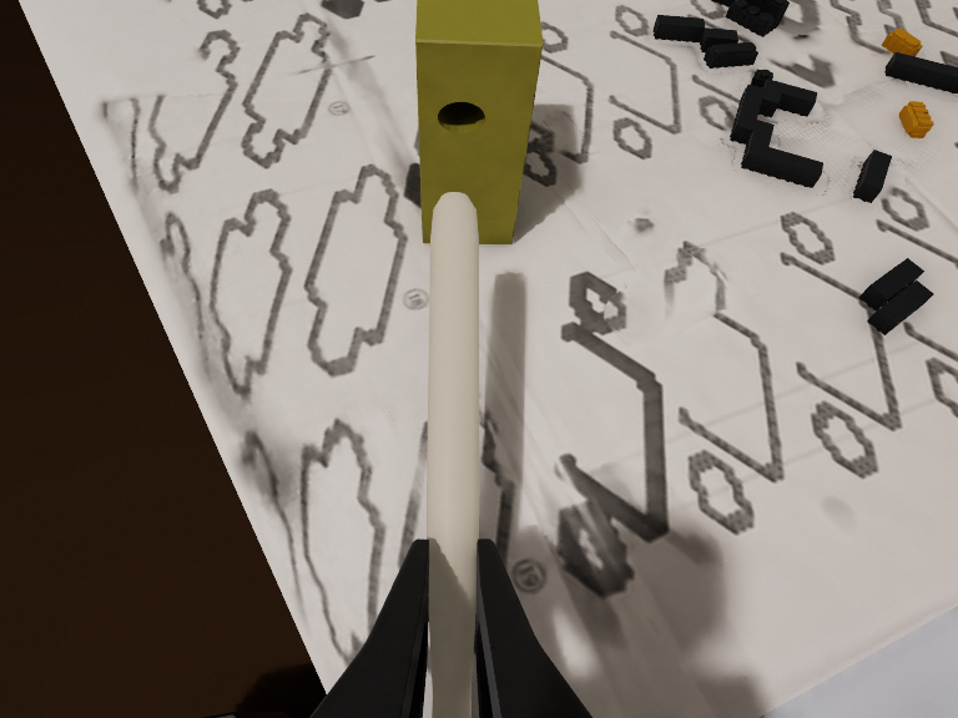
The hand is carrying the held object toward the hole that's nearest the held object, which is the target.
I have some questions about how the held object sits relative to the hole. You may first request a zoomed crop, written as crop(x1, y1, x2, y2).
crop(320, 60, 660, 400)
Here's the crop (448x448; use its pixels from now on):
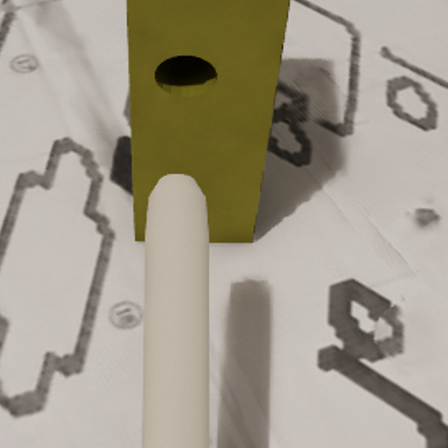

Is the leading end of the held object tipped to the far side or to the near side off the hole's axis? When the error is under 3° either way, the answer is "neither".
near side

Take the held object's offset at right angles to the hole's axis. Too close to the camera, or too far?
Too close.

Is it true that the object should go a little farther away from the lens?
Yes

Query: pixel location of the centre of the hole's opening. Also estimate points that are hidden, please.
x=186, y=76

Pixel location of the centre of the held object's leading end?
x=177, y=180

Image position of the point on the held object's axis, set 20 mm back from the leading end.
x=176, y=273

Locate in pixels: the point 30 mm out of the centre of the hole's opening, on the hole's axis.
x=187, y=177

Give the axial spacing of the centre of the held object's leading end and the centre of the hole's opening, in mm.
33 mm

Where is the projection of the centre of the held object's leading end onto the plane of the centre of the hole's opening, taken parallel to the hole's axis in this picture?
x=176, y=69

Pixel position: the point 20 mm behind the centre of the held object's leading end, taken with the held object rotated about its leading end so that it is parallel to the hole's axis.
x=177, y=260
